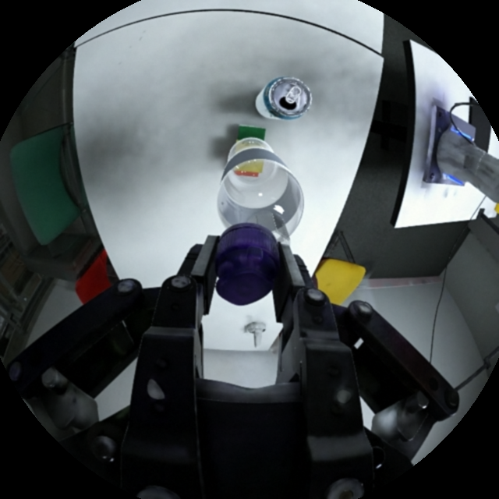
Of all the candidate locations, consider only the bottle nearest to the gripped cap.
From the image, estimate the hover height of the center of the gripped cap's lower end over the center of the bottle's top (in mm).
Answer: 5.4 mm

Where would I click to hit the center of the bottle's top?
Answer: x=268, y=249

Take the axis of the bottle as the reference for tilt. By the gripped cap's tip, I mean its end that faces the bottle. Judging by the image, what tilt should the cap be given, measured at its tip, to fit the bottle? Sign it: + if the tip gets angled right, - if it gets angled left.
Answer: -4°

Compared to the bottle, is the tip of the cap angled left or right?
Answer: Right.

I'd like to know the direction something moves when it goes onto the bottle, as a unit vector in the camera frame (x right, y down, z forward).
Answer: [-0.04, -0.65, 0.76]

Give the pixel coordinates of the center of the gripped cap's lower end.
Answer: x=247, y=248

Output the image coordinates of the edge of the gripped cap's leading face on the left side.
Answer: x=218, y=250

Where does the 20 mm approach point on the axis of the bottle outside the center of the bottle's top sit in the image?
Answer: x=273, y=275

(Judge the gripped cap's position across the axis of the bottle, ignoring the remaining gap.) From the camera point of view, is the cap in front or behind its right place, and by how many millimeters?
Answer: In front, 7.2 mm

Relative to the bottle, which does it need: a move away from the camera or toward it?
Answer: away

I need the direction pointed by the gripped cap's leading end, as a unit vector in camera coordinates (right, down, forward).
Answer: [0.03, -0.64, 0.77]

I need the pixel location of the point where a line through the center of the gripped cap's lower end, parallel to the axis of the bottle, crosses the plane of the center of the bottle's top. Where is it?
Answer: x=247, y=241

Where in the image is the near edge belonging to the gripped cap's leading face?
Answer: x=243, y=222
